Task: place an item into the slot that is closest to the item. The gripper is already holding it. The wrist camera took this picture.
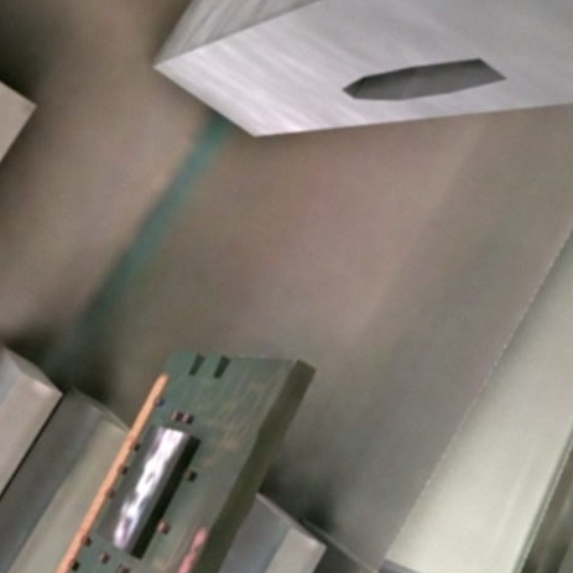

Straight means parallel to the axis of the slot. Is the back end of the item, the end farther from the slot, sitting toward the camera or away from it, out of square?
Toward the camera

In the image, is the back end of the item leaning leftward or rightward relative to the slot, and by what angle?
Rightward, 4.4°

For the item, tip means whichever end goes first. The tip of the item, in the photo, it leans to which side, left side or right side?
left

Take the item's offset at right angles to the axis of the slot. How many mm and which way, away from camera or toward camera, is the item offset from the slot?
4 mm toward the camera.

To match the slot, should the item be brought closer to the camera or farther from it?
Farther
